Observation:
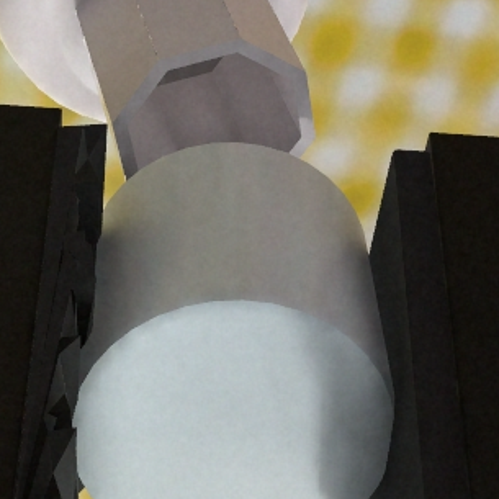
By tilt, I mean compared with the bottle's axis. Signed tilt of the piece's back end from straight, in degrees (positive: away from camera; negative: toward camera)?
-12.1°
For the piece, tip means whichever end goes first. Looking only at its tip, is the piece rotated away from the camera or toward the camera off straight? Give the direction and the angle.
Away from the camera, 12.1°
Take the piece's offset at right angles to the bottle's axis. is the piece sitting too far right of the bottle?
no
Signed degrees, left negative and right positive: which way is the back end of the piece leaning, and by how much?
-9.8°
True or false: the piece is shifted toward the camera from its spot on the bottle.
False
